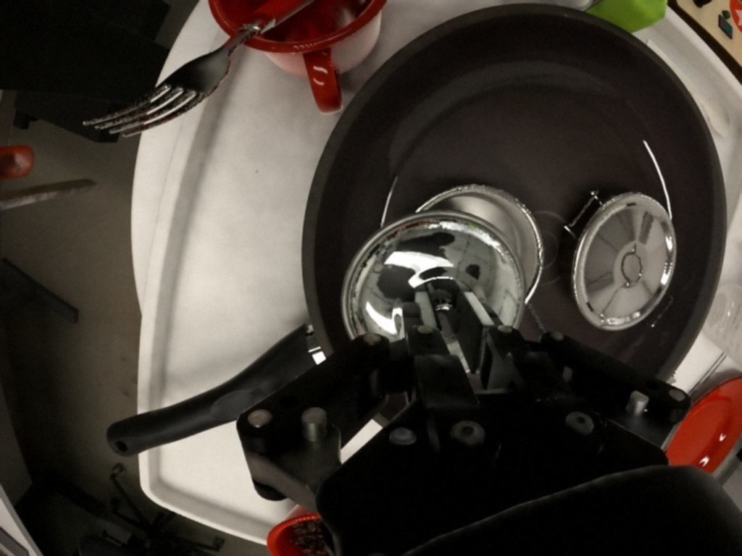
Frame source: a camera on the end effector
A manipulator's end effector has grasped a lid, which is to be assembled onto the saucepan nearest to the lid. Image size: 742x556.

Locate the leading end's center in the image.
x=436, y=302
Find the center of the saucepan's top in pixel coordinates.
x=472, y=264
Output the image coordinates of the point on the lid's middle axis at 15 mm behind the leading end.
x=442, y=316
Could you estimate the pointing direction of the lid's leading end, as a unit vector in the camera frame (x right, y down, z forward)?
[0.00, -0.35, 0.94]
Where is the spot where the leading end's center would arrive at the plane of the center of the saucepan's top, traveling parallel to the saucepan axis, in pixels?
x=424, y=275
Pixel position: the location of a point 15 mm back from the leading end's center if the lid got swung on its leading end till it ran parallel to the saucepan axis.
x=442, y=315
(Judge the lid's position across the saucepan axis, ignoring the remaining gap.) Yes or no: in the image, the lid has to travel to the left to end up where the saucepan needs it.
No
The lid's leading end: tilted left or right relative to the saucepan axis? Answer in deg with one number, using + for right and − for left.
0
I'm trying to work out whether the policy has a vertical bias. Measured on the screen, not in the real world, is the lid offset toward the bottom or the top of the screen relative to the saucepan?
Bottom
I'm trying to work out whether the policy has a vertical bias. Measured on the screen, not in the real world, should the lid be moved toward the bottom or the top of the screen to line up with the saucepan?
Top
